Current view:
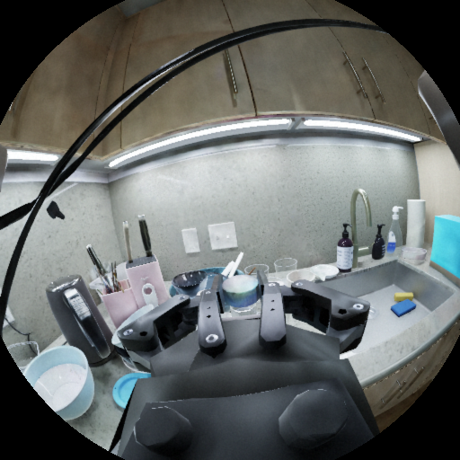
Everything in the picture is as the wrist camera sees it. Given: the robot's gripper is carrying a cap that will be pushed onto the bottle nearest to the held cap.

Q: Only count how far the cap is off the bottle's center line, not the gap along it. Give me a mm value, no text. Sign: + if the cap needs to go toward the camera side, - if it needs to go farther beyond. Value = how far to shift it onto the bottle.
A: -15.2
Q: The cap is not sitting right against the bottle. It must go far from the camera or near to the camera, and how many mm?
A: Far from the camera, by 15.2 mm.
